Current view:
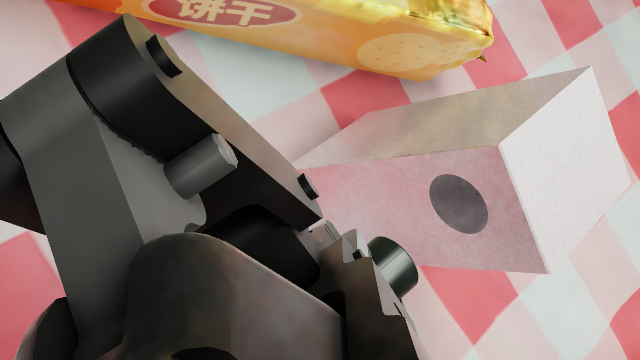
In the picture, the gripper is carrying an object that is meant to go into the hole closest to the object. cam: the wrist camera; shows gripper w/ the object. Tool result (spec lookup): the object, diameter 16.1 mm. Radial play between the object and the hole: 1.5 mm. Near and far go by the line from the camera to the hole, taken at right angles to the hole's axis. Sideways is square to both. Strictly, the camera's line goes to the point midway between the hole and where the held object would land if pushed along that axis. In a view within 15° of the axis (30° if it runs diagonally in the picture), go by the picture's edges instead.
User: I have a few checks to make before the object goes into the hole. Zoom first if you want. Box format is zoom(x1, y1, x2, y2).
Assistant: zoom(350, 130, 540, 320)
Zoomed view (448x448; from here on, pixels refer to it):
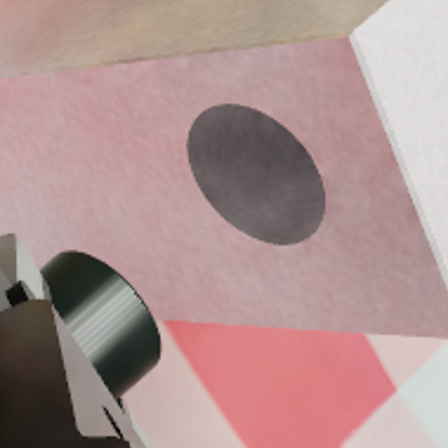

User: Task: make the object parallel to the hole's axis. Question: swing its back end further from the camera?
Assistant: no

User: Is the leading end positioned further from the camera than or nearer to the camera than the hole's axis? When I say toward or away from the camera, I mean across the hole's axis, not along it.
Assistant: further

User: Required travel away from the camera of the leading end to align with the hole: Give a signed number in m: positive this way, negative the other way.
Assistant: -0.0030

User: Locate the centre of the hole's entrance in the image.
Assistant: (254, 175)

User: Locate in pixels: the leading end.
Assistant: (105, 310)

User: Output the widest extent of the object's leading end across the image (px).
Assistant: 150

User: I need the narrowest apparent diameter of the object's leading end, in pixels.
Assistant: 73

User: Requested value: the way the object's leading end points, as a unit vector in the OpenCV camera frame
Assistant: [0.70, -0.52, 0.48]

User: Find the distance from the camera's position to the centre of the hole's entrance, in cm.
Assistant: 18.5 cm

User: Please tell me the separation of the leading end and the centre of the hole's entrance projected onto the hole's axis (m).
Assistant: 0.0263

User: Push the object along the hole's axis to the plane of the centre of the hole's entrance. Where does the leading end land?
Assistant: (242, 188)
